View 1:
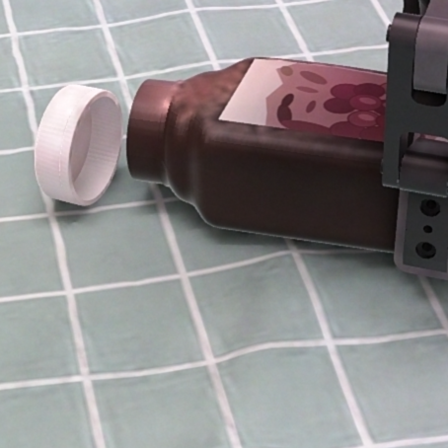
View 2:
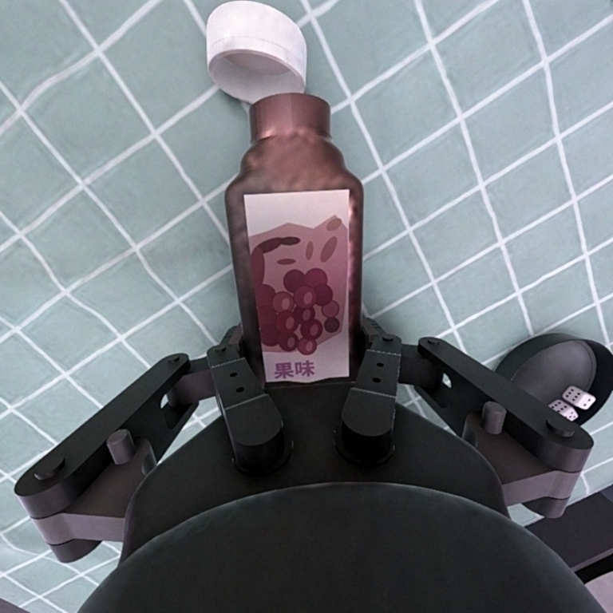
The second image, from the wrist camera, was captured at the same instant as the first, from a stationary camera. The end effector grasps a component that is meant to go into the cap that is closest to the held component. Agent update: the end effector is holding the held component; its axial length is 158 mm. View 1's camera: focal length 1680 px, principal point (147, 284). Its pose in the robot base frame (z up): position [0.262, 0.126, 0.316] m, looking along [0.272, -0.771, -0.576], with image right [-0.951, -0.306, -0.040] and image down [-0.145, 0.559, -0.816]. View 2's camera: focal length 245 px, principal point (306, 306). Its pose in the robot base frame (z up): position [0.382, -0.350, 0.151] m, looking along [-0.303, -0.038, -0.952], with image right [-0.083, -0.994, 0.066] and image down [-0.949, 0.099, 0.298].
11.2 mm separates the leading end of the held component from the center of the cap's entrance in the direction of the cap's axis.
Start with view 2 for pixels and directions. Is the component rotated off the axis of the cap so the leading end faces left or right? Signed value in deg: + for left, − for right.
+7
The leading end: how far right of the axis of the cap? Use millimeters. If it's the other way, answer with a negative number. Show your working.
Leading end at (289, 114), cap at (258, 82)
Gap along the axis ≈ 11.2 mm
Pushed straight in, it lands at (291, 83)
Its miss has a component of 33.1 px right
Scale that way ≈ 2.38 px/mm
Offset = 33.1 / 2.38 = 13.9 mm
=> +13.9
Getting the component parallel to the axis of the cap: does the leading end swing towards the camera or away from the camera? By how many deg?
Towards, 1 deg
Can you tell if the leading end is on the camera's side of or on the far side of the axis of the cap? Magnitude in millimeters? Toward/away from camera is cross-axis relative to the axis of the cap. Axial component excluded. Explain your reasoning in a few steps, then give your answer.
View 2: leading end at (289, 114), cap at (258, 82)
View 1: leading end at (143, 129), cap at (96, 148)
Let g be the gap along the axis, d the offset away from view 2's camera, and s the offset to the right in view 2
s ≈ 13.9 mm
In view 2 it looks 8.4 mm out along the axis: 0.91 g + 0.41 d - 0.02 s = 8.4
In view 1 it looks -10.1 mm across the axis (down is positive): 0.87 d - 0.5 s = -10.1
Solving: g = 11.2 mm, d = -3.6 mm
=> Camera's side, 3.6 mm
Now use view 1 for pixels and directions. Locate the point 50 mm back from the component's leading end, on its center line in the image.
(281, 147)
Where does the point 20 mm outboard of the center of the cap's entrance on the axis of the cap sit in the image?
(147, 160)
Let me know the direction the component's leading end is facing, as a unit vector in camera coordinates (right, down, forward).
[-0.94, -0.15, 0.30]
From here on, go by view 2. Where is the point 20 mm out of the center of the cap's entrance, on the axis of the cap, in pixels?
(257, 136)
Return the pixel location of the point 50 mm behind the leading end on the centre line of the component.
(297, 232)
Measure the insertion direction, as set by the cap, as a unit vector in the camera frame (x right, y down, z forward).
[0.07, -0.95, -0.29]
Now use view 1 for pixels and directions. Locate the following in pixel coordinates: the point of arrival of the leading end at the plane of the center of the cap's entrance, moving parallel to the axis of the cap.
(115, 123)
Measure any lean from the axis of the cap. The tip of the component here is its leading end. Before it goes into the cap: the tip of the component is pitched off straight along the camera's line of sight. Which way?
Toward the lens
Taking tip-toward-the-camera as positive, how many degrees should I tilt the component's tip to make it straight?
-6 degrees
